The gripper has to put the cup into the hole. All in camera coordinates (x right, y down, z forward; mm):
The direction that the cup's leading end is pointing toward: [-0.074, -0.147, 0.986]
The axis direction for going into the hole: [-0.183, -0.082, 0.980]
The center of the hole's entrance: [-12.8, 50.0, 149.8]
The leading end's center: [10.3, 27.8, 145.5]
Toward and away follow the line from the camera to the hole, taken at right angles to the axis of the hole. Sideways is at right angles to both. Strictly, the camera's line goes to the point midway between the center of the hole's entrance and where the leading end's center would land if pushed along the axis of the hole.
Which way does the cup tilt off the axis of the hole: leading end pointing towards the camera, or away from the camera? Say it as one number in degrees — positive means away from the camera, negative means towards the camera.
-1

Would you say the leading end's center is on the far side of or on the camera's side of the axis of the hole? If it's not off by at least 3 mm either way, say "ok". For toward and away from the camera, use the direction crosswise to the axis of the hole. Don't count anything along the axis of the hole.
camera's side

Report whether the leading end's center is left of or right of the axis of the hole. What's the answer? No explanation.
right

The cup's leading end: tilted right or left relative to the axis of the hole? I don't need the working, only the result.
right
